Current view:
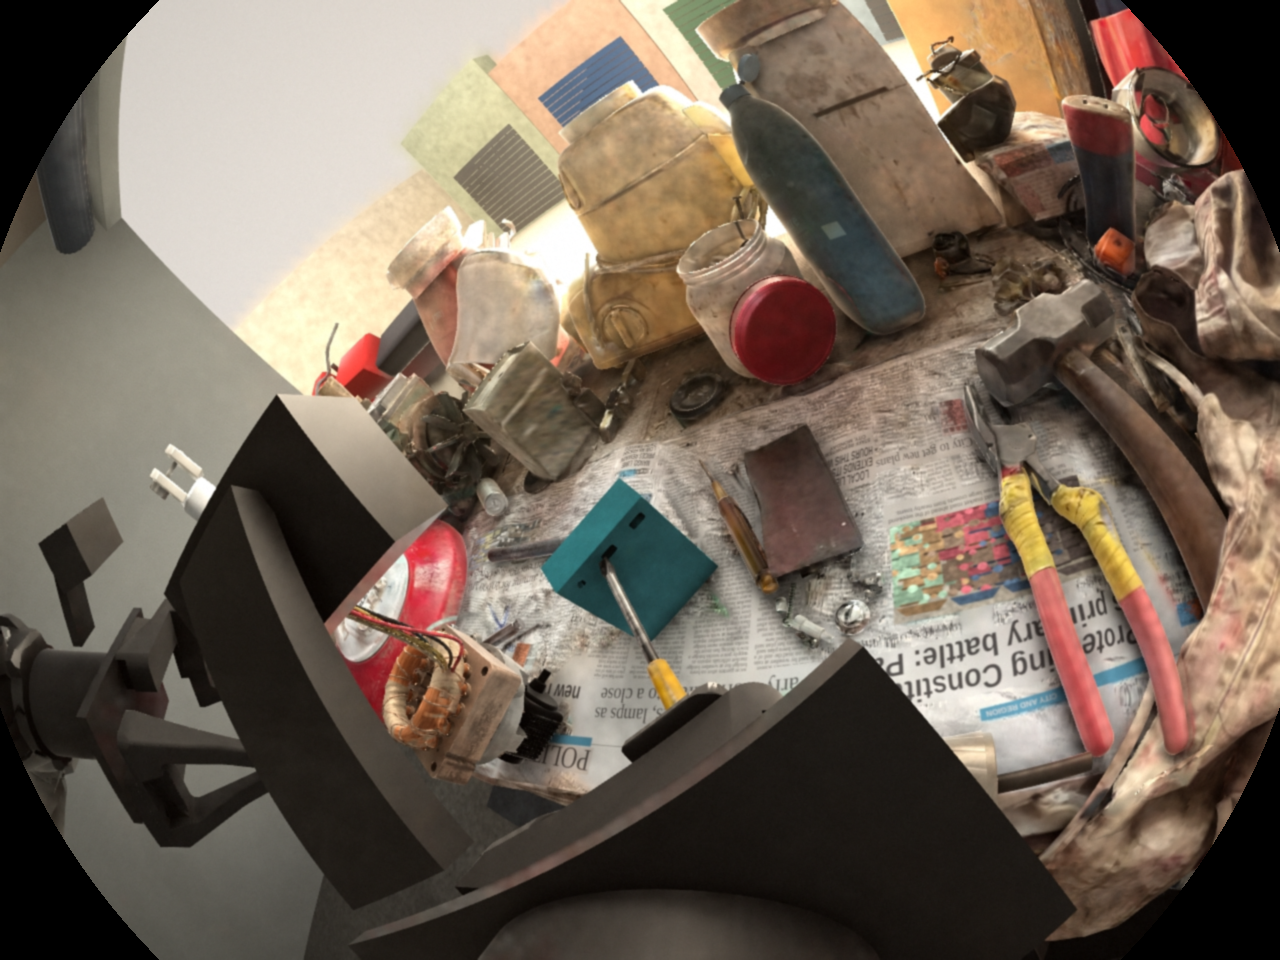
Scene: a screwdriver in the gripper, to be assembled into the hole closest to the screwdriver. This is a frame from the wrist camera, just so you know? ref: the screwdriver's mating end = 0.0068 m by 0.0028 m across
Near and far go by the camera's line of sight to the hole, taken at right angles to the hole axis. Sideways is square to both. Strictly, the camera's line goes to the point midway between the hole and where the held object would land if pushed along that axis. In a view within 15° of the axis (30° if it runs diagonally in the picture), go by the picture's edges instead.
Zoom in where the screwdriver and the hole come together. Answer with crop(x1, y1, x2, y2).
crop(580, 520, 680, 620)
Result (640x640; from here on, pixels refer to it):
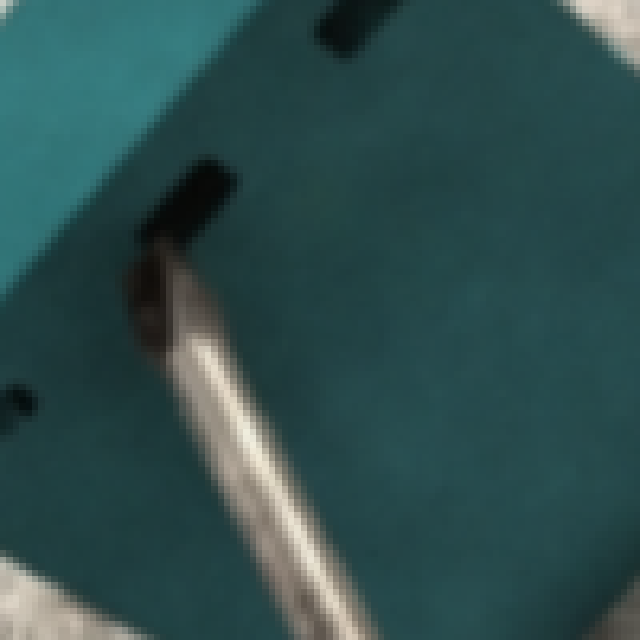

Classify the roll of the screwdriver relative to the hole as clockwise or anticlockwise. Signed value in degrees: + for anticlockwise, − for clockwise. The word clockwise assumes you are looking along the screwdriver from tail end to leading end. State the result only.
+4
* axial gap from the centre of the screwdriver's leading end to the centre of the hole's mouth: 2 mm
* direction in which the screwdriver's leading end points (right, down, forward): [-0.37, -0.43, 0.82]
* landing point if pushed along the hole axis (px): (133, 244)
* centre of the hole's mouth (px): (186, 210)

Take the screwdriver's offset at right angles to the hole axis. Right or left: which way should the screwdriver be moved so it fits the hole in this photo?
right
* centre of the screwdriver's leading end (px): (143, 256)
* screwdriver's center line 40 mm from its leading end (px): (327, 583)

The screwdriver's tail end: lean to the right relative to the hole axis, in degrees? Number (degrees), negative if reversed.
-7

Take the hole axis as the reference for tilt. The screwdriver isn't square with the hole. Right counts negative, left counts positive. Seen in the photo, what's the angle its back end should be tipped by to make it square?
-7°
